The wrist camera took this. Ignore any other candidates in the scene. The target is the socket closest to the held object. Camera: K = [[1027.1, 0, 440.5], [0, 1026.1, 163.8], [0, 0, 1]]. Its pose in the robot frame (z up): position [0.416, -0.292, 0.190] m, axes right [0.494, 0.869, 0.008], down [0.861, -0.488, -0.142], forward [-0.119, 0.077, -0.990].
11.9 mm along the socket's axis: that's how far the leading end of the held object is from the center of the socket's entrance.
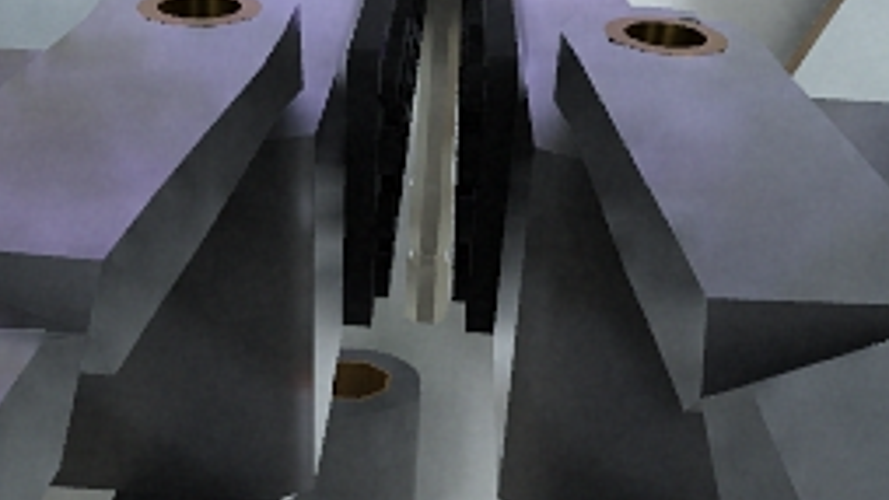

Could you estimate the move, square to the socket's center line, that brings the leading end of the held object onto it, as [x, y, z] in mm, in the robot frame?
[-6.5, -8.8, -1.6]

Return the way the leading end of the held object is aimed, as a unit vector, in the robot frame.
[0.75, -0.49, -0.45]

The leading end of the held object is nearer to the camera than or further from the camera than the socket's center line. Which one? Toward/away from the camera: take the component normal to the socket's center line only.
nearer

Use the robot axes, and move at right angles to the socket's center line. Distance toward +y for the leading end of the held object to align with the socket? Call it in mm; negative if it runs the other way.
-8.8

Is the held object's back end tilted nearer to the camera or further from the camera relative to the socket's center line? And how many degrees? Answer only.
nearer, 4°

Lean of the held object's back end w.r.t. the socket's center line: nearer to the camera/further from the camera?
nearer
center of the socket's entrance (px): [348, 379]
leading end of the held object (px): [425, 313]
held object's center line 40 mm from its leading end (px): [441, 39]
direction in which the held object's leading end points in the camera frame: [-0.06, 0.95, 0.32]
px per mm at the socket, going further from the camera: 3.1
